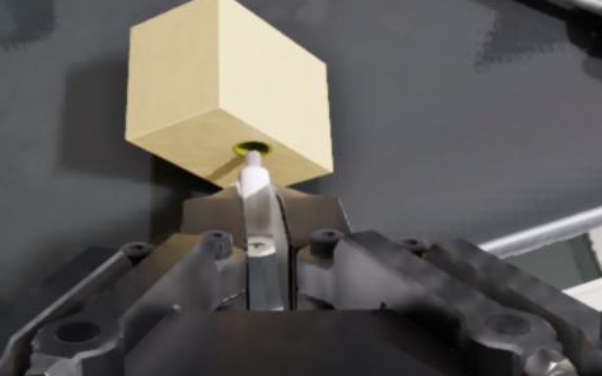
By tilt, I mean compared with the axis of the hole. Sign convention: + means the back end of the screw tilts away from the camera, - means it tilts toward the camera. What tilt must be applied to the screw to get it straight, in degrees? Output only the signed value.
+3
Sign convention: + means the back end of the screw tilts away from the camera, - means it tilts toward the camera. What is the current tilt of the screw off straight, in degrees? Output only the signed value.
-3
